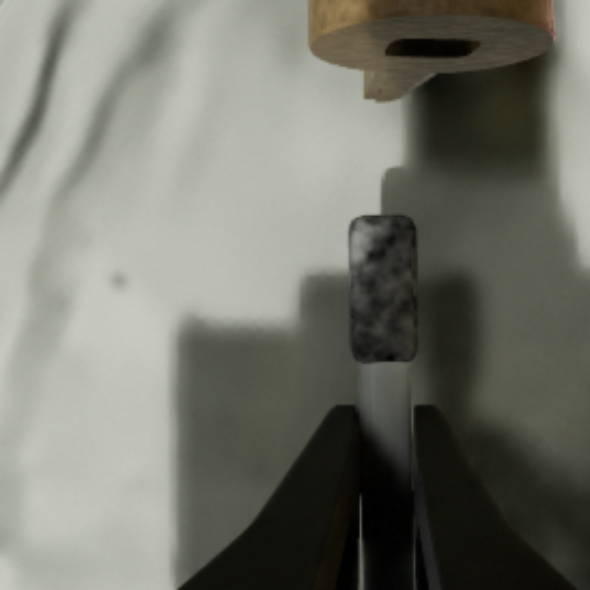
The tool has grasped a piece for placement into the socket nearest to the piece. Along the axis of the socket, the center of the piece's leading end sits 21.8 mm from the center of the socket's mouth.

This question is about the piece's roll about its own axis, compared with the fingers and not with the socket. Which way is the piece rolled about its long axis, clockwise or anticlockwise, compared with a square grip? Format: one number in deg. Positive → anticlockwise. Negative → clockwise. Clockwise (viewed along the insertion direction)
-6
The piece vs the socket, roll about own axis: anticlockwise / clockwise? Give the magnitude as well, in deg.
anticlockwise, 4°
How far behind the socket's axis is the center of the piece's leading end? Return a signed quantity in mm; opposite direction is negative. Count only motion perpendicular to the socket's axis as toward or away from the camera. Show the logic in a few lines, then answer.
Leading end at (381, 215), socket at (432, 48)
Gap along the axis ≈ 21.8 mm
Pushed straight in, it lands at (378, 57)
Its miss has a component of 7.1 px away from the viewer
Scale that way ≈ 1.7 px/mm
Offset = 7.1 / 1.7 = 4.2 mm
Answer: +4.2
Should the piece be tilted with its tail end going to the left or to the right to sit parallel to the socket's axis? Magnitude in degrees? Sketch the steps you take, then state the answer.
Leading end at (381, 215)
50 mm back along its center line: (388, 563)
If it were straight, that would be at (391, 565)
The difference has a component of 3.8 px to the left
At about 7.22 px/mm, that's 3.8 / 7.22 = 0.5 mm
Its tail end leans asin(0.5 / 50) = 1° that way, so its leading end points to the right
Answer: right, 1°
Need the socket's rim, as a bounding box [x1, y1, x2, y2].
[384, 38, 481, 57]
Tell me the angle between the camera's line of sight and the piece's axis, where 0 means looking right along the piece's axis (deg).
89°
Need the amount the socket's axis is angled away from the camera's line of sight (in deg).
76°
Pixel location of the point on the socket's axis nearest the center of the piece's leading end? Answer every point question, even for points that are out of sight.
(437, 212)
